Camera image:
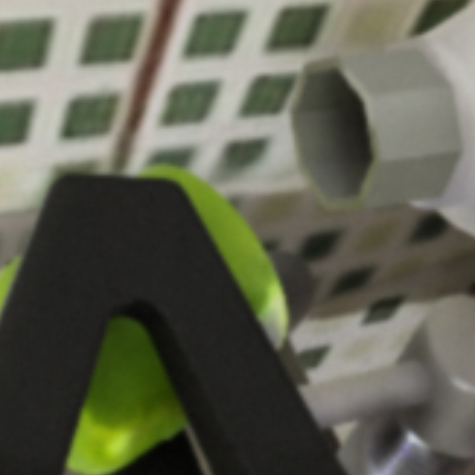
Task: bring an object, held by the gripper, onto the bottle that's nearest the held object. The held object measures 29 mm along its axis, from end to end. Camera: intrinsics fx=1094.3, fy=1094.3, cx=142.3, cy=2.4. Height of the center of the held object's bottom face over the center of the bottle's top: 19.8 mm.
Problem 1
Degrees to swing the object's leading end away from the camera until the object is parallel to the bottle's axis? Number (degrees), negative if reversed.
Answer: -5
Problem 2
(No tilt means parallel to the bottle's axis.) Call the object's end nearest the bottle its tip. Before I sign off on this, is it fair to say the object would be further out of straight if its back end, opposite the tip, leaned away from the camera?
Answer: No
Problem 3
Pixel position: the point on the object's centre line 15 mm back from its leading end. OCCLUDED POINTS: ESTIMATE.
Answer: [114, 325]
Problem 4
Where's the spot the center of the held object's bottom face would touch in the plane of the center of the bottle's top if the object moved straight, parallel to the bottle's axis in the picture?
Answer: [347, 234]
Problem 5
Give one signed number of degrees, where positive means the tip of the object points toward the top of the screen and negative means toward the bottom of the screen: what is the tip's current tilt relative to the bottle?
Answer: 22
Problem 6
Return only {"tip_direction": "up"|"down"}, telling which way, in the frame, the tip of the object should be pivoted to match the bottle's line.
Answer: {"tip_direction": "down"}
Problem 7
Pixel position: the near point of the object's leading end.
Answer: [269, 250]
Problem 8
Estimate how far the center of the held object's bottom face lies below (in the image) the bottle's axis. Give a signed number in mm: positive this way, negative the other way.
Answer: 12.9
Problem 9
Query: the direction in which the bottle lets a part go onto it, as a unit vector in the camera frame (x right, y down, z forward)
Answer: [0.91, -0.06, 0.40]
